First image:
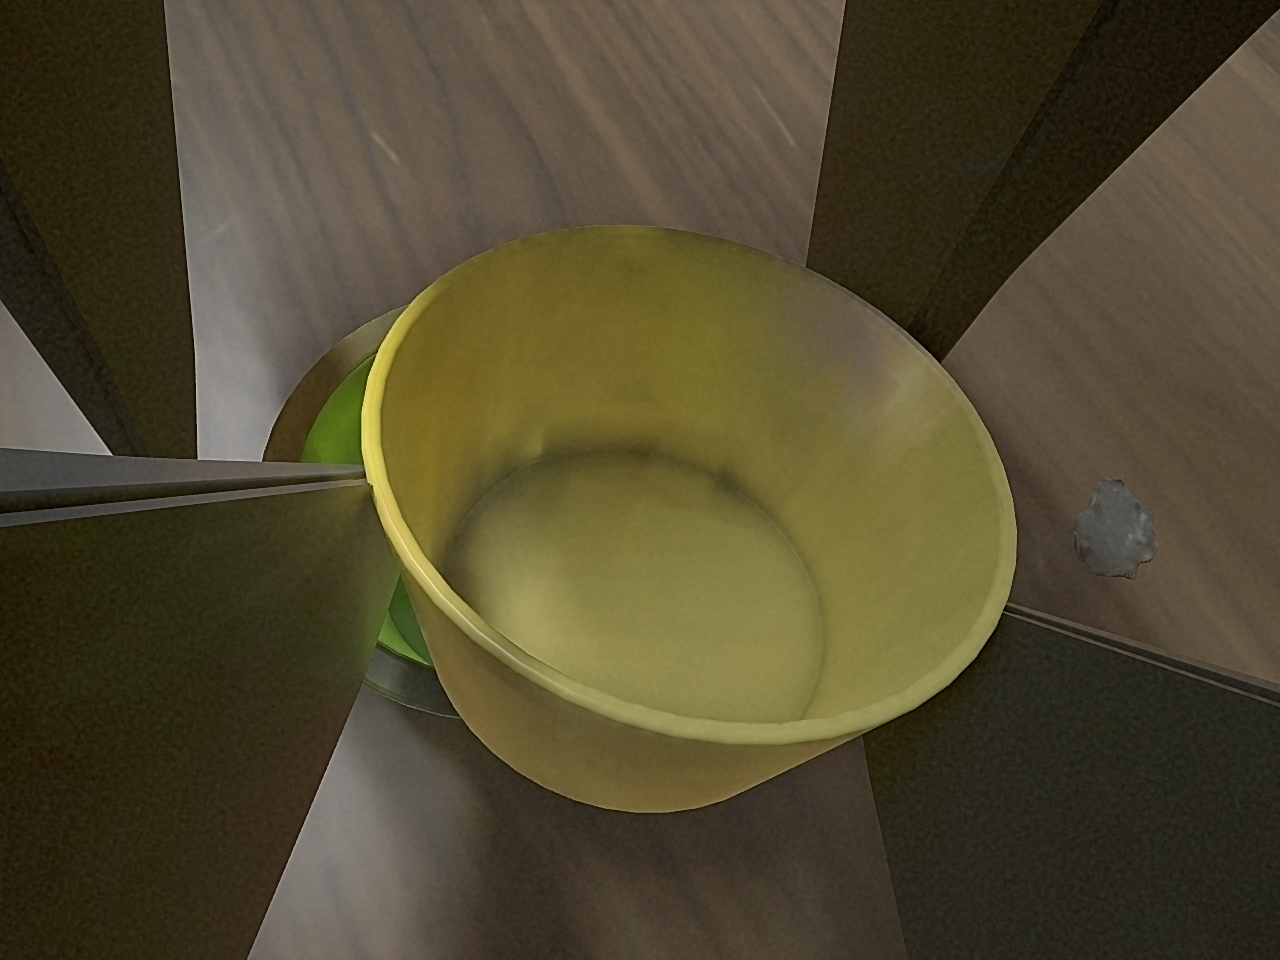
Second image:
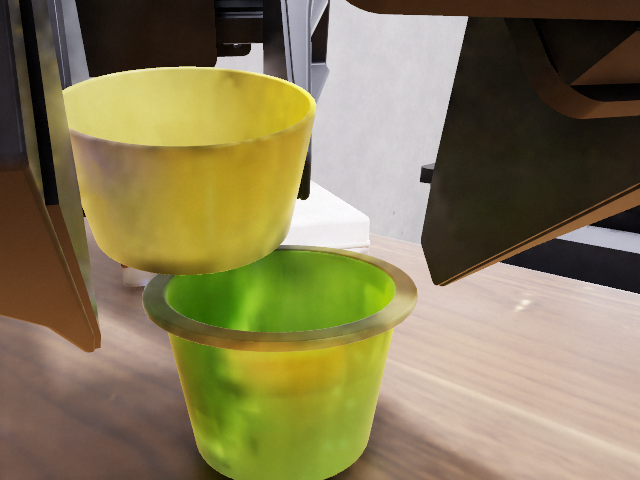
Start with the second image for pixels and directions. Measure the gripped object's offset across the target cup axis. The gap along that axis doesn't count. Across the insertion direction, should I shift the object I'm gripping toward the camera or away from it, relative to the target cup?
I should shift it toward the camera.
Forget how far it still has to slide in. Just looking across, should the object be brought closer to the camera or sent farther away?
closer
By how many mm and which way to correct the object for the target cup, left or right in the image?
18 mm right
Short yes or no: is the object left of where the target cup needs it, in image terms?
Yes
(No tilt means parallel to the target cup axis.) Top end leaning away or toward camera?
toward
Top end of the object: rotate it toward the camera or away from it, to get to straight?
Away
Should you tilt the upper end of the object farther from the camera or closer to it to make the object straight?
farther
